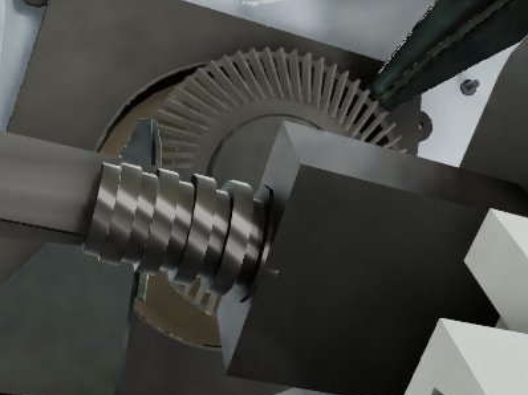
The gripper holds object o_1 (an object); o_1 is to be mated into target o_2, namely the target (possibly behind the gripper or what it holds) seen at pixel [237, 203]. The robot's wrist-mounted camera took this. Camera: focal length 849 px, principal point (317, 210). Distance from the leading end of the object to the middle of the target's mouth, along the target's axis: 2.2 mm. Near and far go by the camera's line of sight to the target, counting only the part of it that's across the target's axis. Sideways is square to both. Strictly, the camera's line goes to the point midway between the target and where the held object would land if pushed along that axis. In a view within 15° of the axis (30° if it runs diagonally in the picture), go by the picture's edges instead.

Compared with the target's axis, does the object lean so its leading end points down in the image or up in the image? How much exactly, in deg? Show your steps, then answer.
Leading end at (276, 190)
10 mm back along its center line: (289, 184)
If it were straight, that would be at (288, 183)
The difference has a component of 1.4 px down in the image
At about 5.01 px/mm, that's 1.4 / 5.01 = 0.3 mm
Its rear end leans asin(0.3 / 10) = 2° that way, so its leading end points up in the image
Answer: up, 2°
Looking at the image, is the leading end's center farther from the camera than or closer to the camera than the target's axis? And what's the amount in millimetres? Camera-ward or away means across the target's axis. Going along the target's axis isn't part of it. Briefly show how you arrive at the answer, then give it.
Leading end at (276, 190), target at (237, 203)
Gap along the axis ≈ 2.2 mm
Pushed straight in, it lands at (273, 191)
Its miss has a component of 37.4 px farther from the camera
Scale that way ≈ 4.56 px/mm
Offset = 37.4 / 4.56 = 8.2 mm
Answer: farther, 8.2 mm
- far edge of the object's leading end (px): (386, 125)
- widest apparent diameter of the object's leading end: 281 px
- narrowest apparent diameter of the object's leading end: 268 px
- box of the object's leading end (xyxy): [133, 52, 404, 330]
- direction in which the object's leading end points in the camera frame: [-0.31, 0.09, 0.95]
